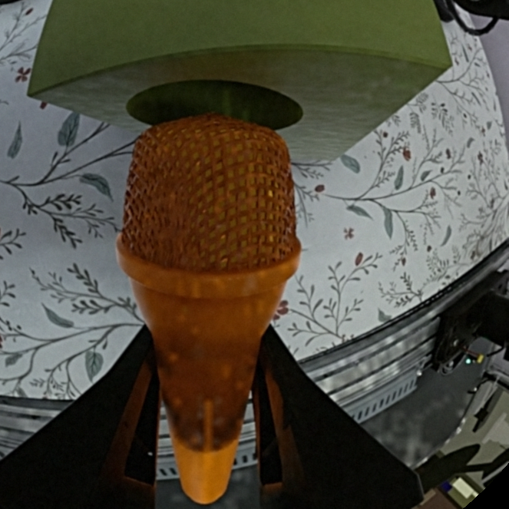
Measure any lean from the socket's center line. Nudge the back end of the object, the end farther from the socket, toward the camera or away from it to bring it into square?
Toward the camera
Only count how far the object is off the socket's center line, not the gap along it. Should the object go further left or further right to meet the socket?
right
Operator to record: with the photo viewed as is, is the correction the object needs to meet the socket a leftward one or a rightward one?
Rightward
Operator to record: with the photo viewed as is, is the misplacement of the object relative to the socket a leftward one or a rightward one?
Leftward
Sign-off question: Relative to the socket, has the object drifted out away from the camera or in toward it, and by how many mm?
In toward the camera, 8.6 mm
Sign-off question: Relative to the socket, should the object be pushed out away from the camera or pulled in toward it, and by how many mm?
Out away from the camera, 8.6 mm
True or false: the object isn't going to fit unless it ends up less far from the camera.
False
